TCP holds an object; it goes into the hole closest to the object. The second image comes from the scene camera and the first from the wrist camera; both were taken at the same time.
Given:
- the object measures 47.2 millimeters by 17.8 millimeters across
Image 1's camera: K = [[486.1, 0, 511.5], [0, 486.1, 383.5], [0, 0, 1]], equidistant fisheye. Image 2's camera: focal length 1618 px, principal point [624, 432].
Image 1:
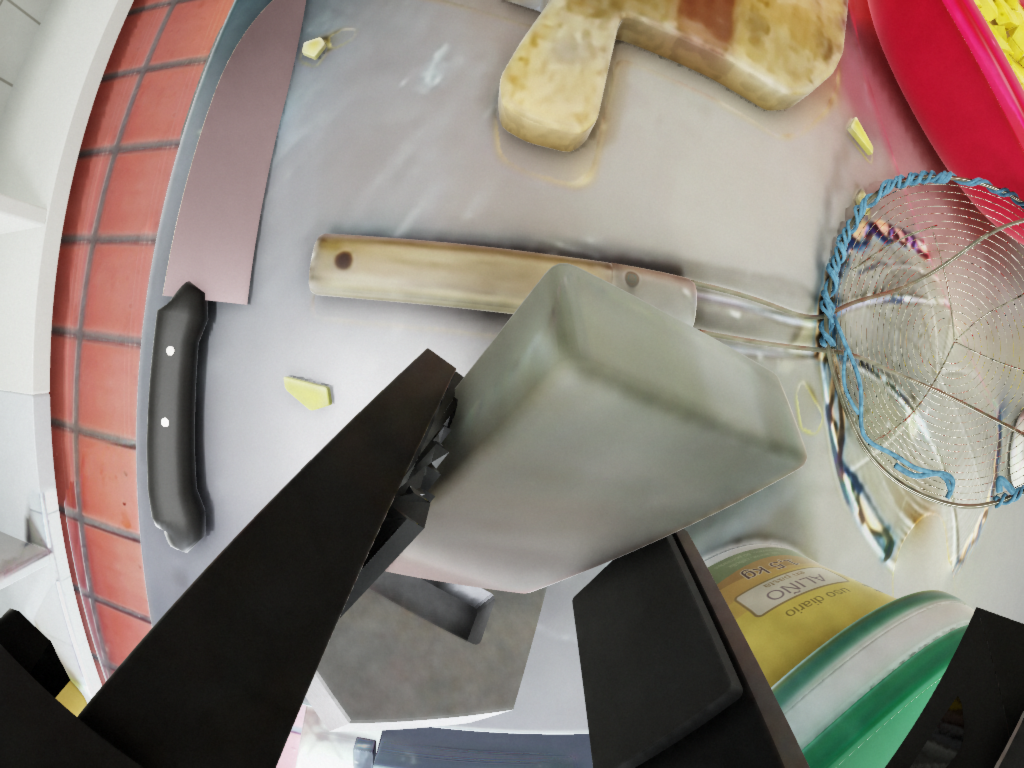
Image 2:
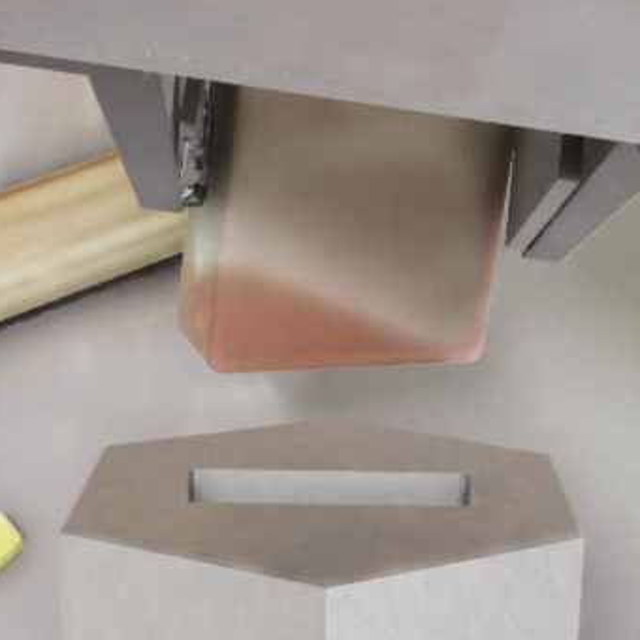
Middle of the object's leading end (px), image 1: [445, 550]
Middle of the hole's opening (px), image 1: [416, 582]
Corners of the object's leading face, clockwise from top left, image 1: [361, 496], [523, 534], [524, 595], [351, 565]
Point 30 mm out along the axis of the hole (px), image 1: [458, 538]
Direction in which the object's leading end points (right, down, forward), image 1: [-0.51, 0.53, 0.68]
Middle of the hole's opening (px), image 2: [330, 487]
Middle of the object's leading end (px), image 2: [330, 351]
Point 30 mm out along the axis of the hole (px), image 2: [334, 311]
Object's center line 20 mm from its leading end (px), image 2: [344, 235]
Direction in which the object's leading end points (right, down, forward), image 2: [-0.18, 0.91, 0.38]
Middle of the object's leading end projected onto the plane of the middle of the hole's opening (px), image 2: [327, 487]
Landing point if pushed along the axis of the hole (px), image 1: [414, 583]

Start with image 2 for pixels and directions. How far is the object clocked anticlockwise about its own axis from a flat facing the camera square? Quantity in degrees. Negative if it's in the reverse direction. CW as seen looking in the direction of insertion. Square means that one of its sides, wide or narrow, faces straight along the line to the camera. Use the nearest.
23

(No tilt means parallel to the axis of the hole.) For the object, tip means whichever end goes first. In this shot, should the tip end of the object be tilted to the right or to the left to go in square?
It should be tilted to the right.

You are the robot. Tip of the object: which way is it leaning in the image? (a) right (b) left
b

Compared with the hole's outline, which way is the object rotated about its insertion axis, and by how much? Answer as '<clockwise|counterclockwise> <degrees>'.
counterclockwise 22

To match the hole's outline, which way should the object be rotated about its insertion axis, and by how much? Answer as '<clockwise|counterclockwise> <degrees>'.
clockwise 22

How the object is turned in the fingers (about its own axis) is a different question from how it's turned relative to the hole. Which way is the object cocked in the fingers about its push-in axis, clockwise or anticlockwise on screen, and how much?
anticlockwise, 21°

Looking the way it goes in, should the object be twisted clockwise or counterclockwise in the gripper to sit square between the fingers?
It should be twisted clockwise in the gripper.

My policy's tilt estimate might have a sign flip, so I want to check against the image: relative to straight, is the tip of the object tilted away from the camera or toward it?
The tip is tilted away from the camera.
